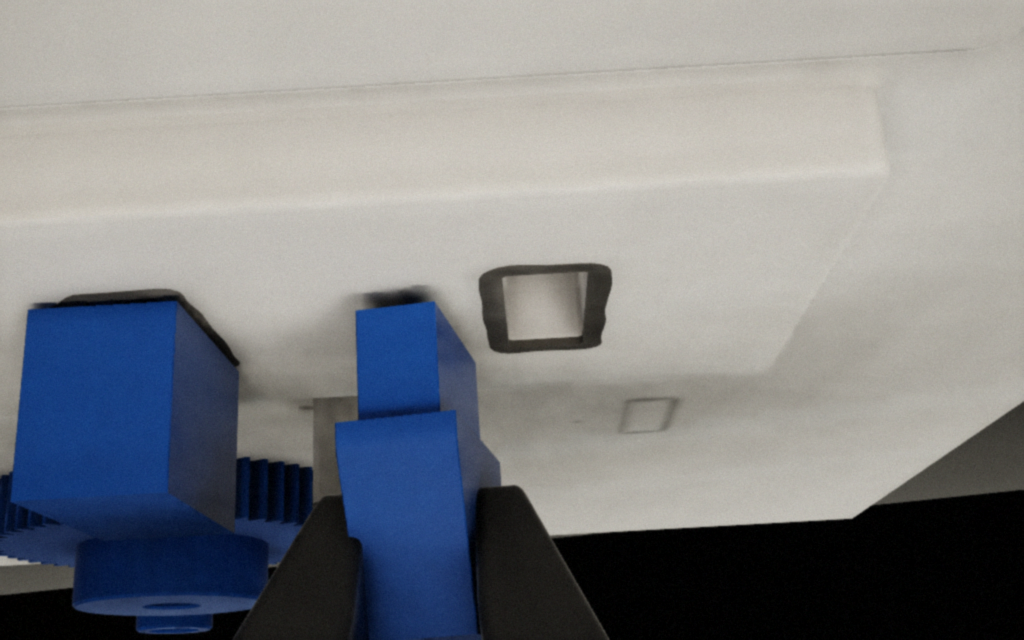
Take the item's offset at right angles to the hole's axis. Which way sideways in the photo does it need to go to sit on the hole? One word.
right
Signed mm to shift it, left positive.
-11.5 mm
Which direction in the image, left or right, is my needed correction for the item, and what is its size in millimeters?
Right, 11.5 mm
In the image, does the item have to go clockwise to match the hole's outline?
Yes.
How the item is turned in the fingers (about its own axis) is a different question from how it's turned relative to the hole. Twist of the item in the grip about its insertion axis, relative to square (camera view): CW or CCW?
CCW
